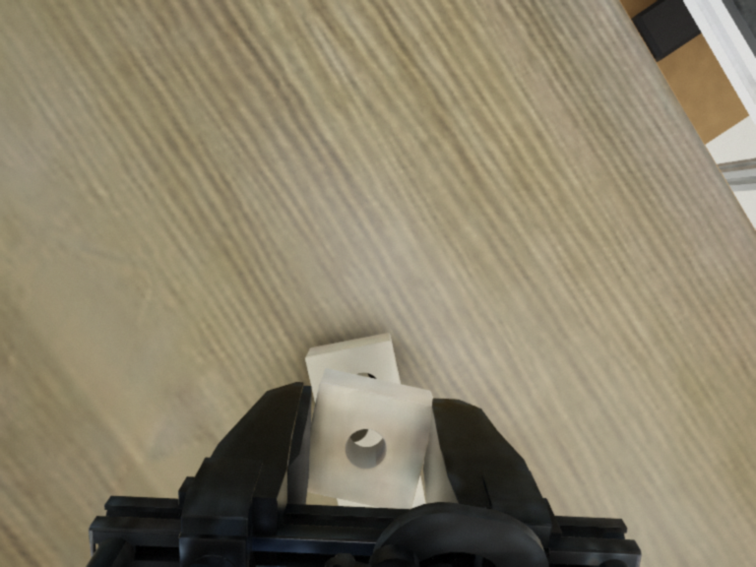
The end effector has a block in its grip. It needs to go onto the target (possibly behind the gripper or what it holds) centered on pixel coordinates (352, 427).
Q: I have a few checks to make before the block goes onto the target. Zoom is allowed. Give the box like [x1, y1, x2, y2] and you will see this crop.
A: [290, 320, 470, 500]
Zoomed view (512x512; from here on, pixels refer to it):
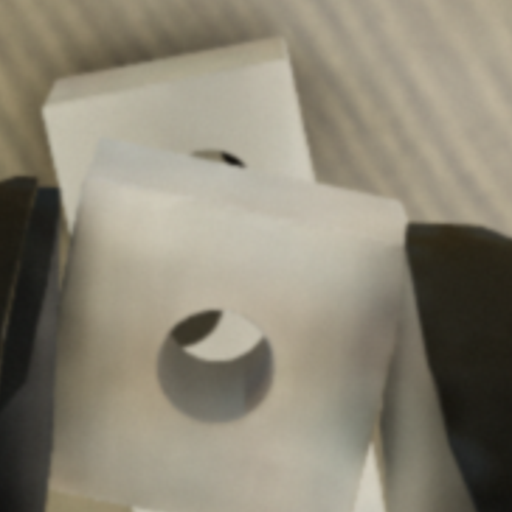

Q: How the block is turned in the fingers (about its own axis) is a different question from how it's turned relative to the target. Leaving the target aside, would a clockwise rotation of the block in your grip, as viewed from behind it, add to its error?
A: Yes

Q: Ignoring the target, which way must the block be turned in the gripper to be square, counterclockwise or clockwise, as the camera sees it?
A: It must be turned counterclockwise in the gripper.

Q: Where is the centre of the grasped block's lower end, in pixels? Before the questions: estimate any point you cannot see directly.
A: (218, 310)

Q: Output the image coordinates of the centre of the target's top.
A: (176, 304)

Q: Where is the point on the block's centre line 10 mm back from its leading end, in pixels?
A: (217, 347)

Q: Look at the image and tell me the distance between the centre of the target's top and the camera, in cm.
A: 17.2 cm

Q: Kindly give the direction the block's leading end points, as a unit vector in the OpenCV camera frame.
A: [-0.01, -0.10, 0.99]

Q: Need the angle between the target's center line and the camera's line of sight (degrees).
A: 20

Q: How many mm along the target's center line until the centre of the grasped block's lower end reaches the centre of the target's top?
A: 1.3 mm

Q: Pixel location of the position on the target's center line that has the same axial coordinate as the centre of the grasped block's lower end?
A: (176, 309)

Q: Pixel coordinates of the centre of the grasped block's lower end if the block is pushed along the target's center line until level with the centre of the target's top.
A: (218, 305)
